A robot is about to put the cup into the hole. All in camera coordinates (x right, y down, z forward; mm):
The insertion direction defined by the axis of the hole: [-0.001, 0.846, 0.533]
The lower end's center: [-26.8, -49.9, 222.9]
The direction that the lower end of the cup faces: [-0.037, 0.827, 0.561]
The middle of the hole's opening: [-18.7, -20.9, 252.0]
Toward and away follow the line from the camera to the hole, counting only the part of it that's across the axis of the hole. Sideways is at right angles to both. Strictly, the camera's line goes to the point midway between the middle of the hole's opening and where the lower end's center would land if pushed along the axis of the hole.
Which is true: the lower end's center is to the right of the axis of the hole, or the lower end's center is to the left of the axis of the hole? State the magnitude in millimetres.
left, 9.0 mm

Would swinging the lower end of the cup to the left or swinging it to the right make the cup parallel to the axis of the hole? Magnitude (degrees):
right, 2°

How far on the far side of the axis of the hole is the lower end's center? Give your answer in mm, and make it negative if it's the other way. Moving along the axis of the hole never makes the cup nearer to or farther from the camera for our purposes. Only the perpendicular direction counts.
-8.3

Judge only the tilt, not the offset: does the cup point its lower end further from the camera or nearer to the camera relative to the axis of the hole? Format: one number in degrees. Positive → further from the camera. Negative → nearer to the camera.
2
